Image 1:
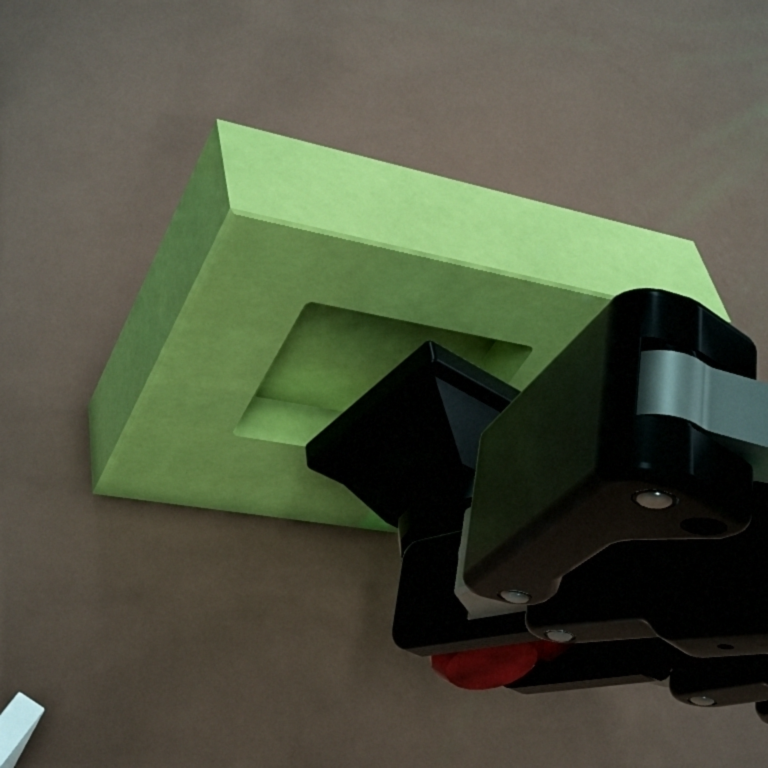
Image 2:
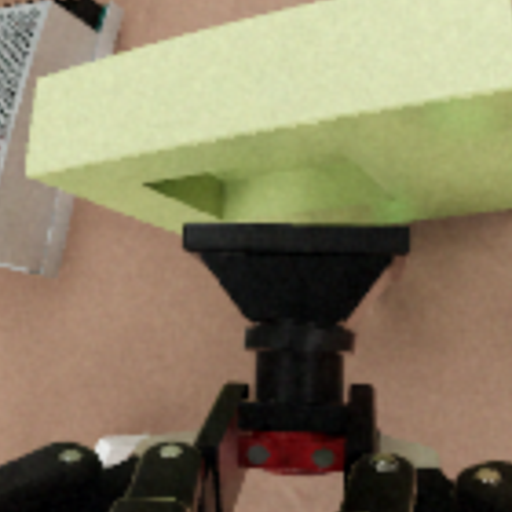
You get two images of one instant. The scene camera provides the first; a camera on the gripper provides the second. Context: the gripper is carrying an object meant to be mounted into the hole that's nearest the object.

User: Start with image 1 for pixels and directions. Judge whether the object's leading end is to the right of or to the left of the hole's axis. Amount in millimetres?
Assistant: 12 mm right
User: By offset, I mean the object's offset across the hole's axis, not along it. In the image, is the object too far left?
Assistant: No
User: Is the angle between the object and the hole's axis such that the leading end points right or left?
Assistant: right
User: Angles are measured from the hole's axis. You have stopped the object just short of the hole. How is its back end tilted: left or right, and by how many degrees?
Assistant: Left, 1.6°
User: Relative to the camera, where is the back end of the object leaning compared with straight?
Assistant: Toward the camera
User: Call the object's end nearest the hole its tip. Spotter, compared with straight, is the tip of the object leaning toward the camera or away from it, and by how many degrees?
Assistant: Away from the camera, 3.0°
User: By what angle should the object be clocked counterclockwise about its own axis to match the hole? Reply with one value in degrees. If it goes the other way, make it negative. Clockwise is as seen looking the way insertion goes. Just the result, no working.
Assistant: +17.5
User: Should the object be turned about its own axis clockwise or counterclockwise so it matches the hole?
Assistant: counterclockwise
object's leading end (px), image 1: [449, 436]
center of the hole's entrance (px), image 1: [382, 391]
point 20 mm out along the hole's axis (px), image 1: [398, 460]
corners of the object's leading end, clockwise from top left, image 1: [301, 444], [428, 334], [592, 429], [467, 523]
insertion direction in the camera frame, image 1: [-0.17, -0.75, 0.64]
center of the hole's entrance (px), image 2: [273, 192]
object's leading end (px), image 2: [303, 241]
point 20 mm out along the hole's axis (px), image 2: [273, 265]
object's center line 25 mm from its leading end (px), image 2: [299, 341]
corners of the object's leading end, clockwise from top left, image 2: [181, 219], [411, 223], [402, 258], [220, 254]
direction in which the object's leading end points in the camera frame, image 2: [0.02, -0.96, 0.29]
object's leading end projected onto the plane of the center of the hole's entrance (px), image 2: [302, 181]
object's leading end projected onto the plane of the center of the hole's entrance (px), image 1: [435, 383]
